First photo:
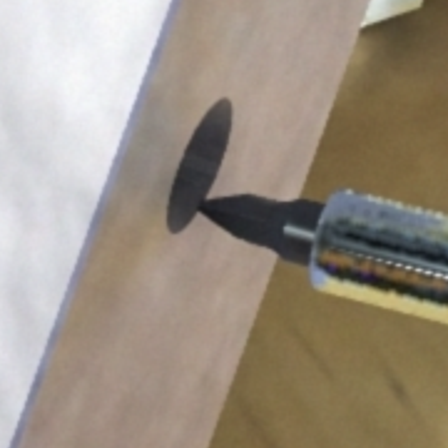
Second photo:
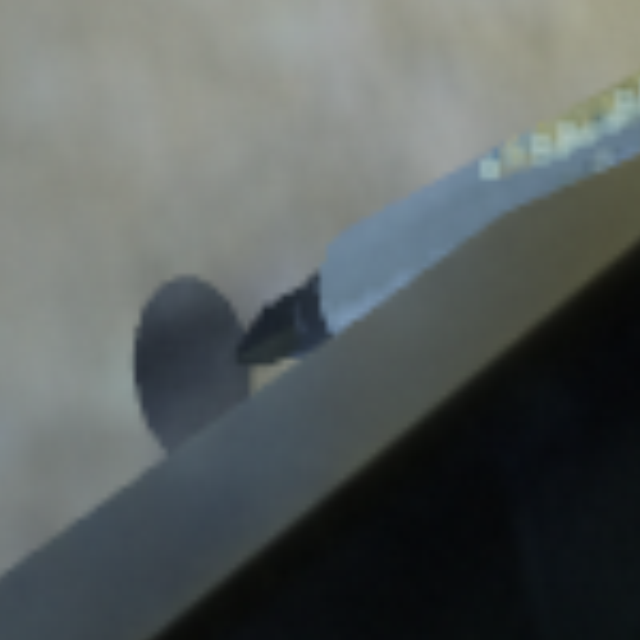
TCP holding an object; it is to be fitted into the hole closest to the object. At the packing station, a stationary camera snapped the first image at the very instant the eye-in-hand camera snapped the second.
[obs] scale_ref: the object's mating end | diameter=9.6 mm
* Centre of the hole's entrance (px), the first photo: [200, 165]
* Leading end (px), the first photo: [199, 205]
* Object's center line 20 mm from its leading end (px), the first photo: [401, 257]
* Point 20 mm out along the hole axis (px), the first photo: [395, 244]
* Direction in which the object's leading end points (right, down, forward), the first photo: [-0.94, -0.20, 0.28]
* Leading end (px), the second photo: [238, 357]
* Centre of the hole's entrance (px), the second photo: [194, 369]
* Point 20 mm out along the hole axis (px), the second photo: [409, 248]
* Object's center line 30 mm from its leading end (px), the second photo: [531, 201]
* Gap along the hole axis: 1.4 mm
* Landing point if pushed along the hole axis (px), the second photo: [224, 365]
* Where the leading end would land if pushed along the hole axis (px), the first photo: [185, 200]
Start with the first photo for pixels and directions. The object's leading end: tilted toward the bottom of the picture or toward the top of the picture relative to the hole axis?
Down
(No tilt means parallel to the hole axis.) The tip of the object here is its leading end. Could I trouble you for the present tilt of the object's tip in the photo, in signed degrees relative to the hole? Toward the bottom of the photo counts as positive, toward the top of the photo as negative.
+8°
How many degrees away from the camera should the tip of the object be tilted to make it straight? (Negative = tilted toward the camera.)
-3°
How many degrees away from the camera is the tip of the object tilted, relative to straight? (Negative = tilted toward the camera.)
3°
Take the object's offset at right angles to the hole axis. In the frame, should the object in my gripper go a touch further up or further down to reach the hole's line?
up
